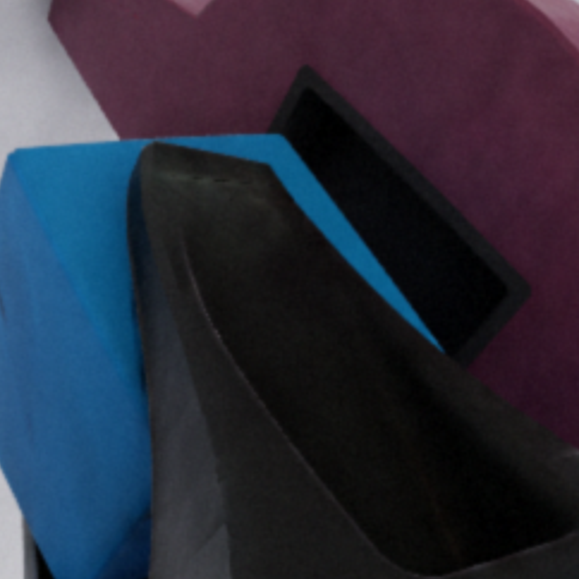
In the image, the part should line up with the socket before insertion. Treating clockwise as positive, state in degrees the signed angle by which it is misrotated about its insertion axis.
+4.0°
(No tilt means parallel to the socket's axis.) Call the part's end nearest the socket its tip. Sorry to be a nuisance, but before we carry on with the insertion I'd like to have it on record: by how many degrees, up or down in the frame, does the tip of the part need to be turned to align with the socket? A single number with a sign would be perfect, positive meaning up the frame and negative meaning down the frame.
+4.0°
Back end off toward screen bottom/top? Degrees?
Toward screen top, 4.0°
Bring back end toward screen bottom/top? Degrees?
Toward screen bottom, 4.0°
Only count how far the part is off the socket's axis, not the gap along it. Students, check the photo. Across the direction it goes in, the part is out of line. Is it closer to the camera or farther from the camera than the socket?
Farther
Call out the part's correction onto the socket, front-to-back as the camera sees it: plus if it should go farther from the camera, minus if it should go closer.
-2 mm
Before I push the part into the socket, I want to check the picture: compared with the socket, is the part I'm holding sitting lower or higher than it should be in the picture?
lower
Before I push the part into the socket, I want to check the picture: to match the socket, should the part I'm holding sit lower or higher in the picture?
higher
